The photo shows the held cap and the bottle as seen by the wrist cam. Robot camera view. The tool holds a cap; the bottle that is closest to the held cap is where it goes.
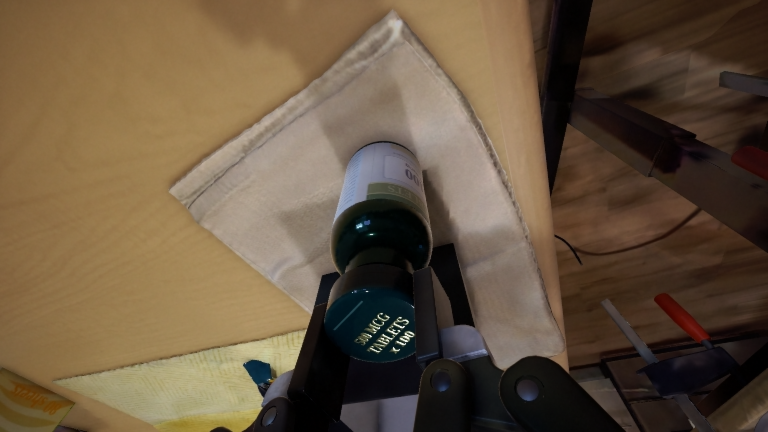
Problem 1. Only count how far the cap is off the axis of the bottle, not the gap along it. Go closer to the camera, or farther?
Closer.
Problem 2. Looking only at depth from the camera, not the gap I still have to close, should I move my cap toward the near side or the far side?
Toward the near side.
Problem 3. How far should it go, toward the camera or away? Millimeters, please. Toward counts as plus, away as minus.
+1.7 mm
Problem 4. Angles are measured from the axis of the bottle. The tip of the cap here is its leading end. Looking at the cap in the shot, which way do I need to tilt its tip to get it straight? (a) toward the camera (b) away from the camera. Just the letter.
a
